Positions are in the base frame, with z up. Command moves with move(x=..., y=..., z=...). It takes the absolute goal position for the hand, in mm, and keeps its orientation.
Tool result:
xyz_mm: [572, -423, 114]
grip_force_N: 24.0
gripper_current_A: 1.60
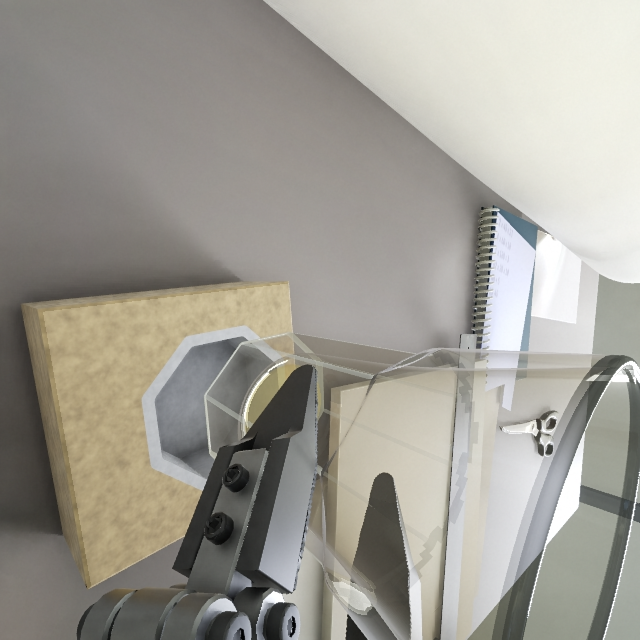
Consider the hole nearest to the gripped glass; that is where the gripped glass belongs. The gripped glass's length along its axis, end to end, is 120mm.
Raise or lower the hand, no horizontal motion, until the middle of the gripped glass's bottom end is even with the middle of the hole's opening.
move(x=572, y=-423, z=90)

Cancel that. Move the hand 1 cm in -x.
move(x=562, y=-423, z=114)
